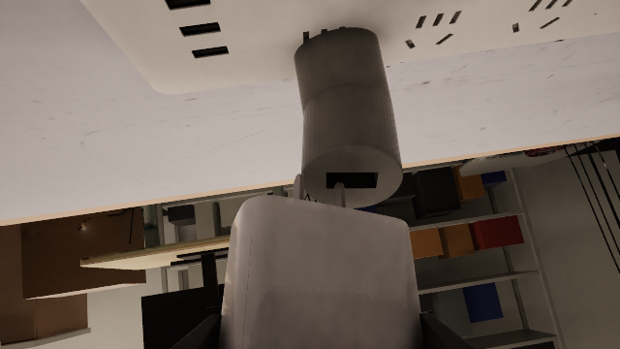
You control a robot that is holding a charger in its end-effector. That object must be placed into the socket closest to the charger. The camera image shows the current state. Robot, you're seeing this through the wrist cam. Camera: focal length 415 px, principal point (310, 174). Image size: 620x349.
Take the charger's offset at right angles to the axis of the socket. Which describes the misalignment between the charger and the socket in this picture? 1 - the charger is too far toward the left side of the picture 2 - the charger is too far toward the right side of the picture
1

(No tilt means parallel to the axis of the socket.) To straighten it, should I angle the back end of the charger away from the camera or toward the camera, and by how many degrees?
Toward the camera, 5 degrees

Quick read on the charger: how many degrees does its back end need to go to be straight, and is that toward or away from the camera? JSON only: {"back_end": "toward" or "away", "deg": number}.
{"back_end": "toward", "deg": 5}

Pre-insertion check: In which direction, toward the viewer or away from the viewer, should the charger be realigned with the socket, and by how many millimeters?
Away from the viewer, 6.9 mm

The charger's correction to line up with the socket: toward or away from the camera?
Away

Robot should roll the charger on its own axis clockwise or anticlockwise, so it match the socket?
anticlockwise

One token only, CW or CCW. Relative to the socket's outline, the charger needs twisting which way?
CCW
